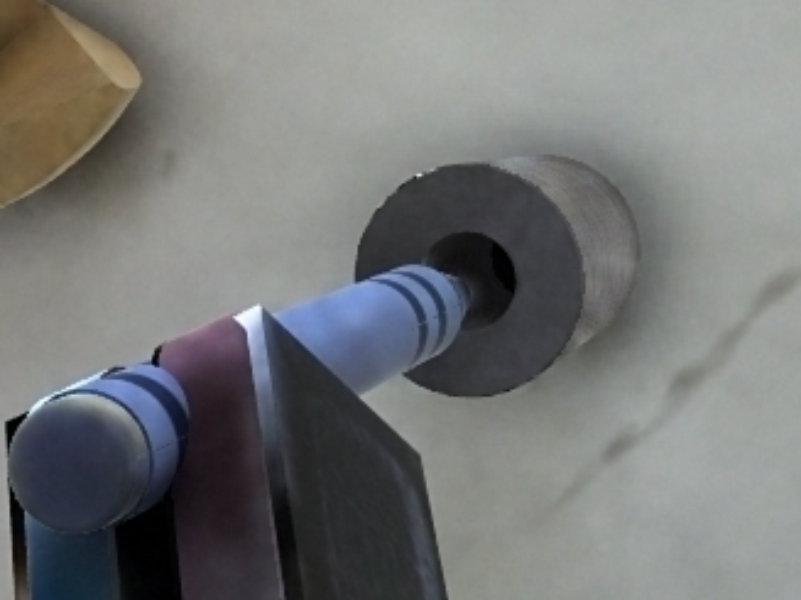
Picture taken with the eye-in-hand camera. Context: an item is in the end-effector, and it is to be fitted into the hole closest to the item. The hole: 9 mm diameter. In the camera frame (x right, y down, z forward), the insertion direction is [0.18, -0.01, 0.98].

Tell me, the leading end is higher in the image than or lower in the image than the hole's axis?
Lower

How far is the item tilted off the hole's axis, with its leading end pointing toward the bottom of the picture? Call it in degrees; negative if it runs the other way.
-2

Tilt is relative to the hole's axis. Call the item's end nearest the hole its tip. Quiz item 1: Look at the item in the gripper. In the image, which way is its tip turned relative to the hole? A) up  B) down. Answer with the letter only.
A

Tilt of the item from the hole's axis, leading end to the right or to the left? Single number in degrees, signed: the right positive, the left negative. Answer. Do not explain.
4

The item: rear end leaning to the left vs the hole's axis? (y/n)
Yes

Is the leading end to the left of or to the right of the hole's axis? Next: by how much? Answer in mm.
0 mm
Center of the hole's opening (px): [467, 281]
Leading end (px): [452, 295]
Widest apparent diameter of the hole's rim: 99 px
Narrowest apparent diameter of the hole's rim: 96 px
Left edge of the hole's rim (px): [418, 280]
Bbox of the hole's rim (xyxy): [418, 232, 515, 330]
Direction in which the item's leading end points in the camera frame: [0.24, -0.04, 0.97]

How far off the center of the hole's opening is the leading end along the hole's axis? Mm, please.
Hard to tell from nearly end-on: probably 0 to 19 mm. A look from the side would help.
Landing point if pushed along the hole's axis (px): [467, 290]
